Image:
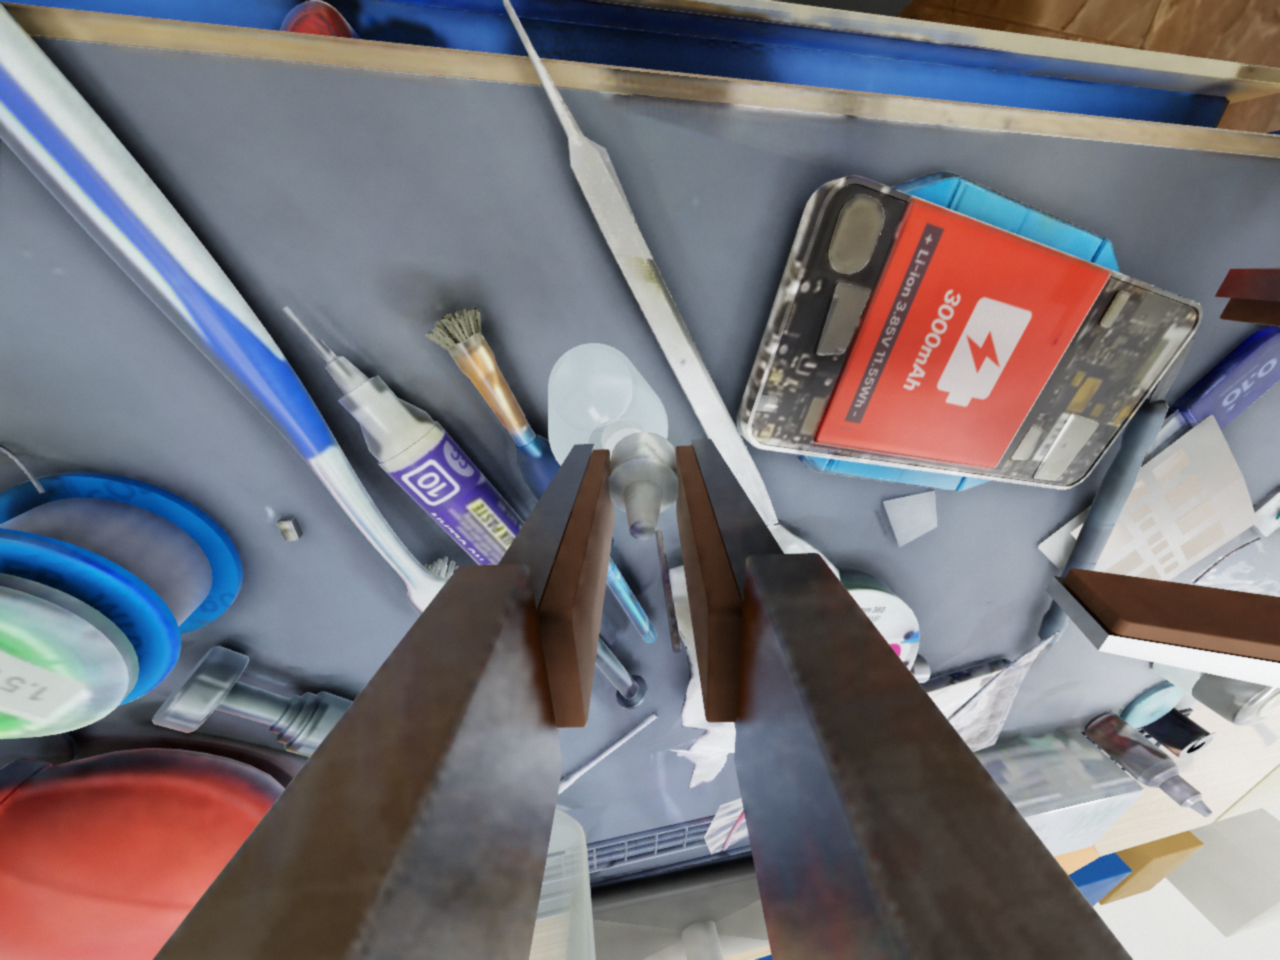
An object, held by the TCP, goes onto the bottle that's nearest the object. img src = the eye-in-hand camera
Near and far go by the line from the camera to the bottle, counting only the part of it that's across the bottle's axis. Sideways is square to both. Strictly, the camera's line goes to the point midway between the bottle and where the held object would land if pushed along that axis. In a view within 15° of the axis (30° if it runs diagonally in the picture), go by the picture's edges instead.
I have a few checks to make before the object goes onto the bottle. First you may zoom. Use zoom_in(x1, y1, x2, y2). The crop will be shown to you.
zoom_in(560, 370, 790, 600)
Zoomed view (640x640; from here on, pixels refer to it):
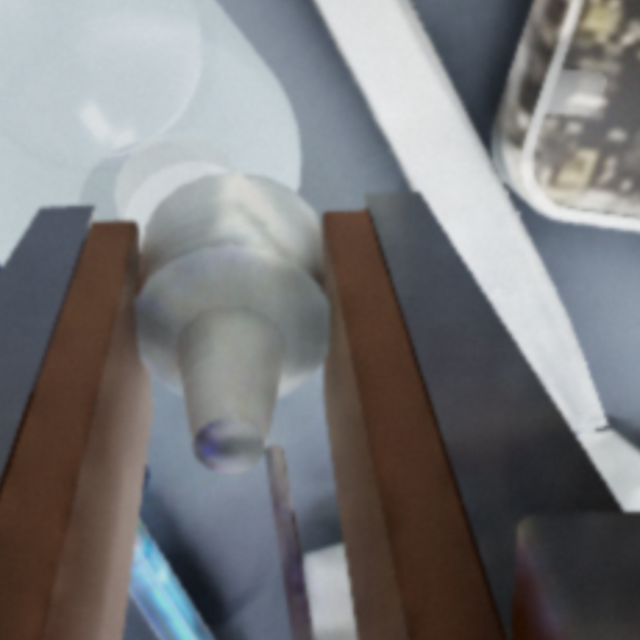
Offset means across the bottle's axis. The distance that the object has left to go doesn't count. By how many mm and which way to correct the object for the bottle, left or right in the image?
2 mm left
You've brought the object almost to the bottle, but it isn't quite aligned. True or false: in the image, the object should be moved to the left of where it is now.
True
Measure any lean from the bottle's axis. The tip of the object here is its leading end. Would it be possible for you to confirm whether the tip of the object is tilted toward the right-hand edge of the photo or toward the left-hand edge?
It is tilted toward the right-hand edge.
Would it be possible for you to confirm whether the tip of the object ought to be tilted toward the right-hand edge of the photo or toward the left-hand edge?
It ought to be tilted toward the left-hand edge.
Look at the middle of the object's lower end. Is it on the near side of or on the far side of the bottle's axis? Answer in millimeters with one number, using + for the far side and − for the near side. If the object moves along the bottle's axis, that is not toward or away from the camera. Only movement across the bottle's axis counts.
+1
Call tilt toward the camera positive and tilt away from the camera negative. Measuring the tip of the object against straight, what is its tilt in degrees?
+4°
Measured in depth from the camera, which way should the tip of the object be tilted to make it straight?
Away from the camera
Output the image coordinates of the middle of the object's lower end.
[233, 252]
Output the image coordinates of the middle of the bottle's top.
[190, 224]
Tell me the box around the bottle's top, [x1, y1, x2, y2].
[124, 161, 255, 284]
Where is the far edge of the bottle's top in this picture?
[216, 277]
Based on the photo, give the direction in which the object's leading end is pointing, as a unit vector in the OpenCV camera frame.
[0.02, -0.59, 0.81]
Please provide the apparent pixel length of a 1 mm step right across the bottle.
13.8
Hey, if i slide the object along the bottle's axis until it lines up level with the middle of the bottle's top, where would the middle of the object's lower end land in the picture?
[220, 227]
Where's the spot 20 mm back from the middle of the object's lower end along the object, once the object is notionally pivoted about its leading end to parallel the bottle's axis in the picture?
[308, 400]
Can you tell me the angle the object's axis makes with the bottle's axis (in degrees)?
15
